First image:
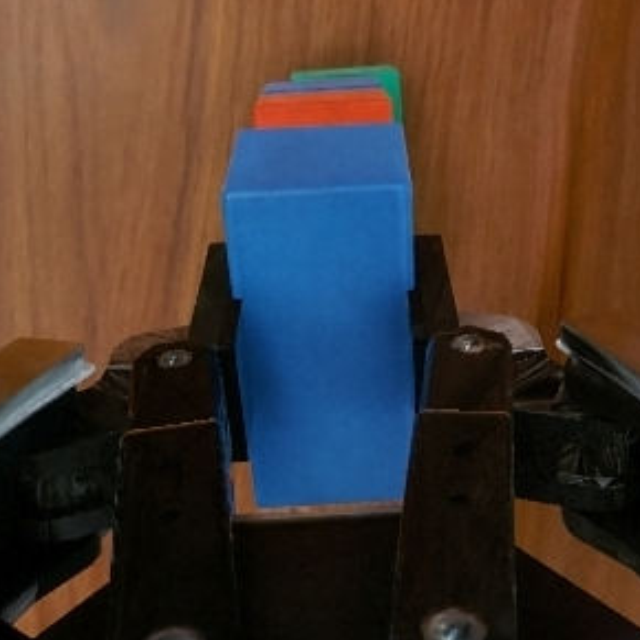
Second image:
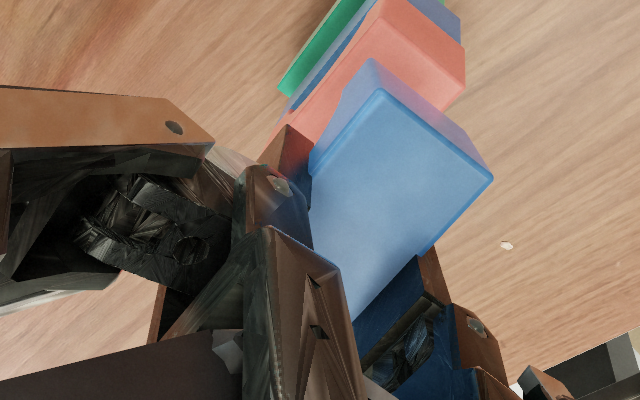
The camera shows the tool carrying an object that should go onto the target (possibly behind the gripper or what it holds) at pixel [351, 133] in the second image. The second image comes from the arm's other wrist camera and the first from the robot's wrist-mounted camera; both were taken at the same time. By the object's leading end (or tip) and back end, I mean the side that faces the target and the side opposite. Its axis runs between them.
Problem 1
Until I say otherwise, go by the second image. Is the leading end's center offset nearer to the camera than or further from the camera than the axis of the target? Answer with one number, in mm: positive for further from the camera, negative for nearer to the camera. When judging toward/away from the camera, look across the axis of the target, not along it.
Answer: +0.4
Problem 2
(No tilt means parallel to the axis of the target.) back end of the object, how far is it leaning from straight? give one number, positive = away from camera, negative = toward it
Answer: -11°
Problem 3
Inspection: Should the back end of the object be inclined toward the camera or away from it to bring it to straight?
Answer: The back end should be inclined 11° away from the camera.
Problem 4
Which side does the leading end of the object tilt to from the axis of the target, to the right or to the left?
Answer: Left
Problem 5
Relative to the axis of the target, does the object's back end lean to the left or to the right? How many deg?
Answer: 6 degrees right
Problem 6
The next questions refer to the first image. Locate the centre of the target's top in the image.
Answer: (331, 243)
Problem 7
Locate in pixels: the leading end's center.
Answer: (329, 276)
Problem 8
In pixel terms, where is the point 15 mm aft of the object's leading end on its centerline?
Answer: (329, 316)
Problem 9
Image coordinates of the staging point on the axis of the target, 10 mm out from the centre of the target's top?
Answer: (332, 253)
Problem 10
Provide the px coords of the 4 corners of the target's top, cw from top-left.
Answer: (250, 104), (393, 97), (407, 372), (272, 381)
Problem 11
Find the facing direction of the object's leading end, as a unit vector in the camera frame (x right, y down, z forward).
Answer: [-0.06, -0.44, 0.90]
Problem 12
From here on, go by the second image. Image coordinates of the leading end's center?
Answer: (336, 192)
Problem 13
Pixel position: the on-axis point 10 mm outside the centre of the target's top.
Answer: (346, 150)
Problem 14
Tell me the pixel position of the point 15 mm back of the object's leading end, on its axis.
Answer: (336, 218)
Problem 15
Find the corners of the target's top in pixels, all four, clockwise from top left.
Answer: (379, 14), (469, 88), (328, 230), (248, 173)
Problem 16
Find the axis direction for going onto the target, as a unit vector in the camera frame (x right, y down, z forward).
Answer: [0.17, -0.53, 0.83]
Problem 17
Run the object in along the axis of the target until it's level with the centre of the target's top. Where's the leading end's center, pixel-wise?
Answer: (352, 135)
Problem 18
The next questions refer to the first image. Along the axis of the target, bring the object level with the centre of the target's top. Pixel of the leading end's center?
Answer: (328, 242)
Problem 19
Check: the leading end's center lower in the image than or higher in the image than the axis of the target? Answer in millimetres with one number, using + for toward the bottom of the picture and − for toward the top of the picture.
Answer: -0.2
